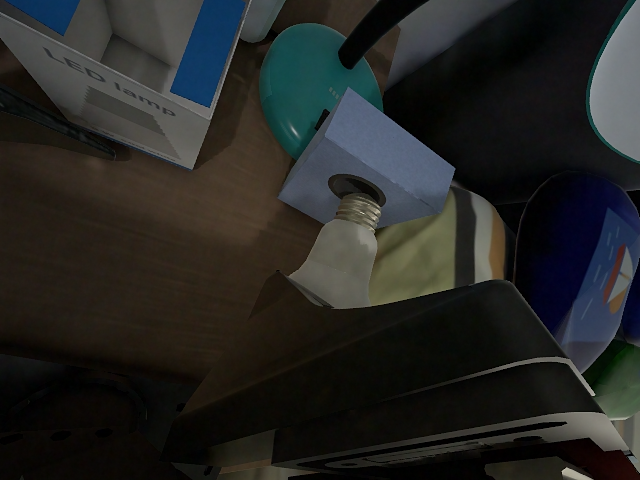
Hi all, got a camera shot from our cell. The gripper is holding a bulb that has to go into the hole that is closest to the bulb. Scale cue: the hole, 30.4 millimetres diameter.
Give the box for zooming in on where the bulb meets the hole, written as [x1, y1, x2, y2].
[280, 180, 450, 350]
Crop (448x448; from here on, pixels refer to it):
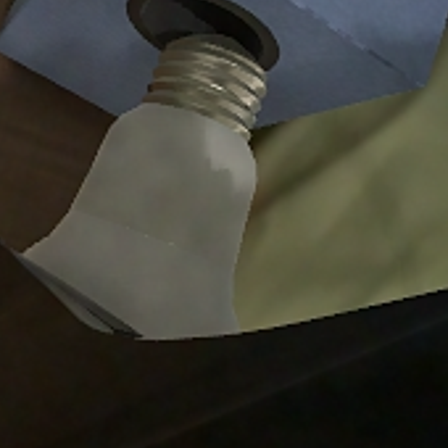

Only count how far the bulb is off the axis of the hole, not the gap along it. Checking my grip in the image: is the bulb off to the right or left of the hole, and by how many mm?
Right, 5.8 mm

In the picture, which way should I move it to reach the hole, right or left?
left

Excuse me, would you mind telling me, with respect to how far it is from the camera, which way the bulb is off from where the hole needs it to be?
Too near the camera

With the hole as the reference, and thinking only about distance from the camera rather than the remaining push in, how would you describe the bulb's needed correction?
Further from the camera

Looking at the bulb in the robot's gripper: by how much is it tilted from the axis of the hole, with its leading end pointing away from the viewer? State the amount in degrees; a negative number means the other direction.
-6

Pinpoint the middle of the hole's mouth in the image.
(200, 33)

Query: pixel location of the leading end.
(223, 42)

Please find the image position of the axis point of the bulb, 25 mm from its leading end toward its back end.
(187, 141)

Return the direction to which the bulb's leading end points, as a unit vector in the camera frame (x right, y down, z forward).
[0.36, -0.92, 0.14]

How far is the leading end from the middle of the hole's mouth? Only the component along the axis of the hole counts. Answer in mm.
1.0 mm

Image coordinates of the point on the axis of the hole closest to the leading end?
(198, 37)

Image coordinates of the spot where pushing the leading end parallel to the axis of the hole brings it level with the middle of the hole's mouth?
(225, 38)
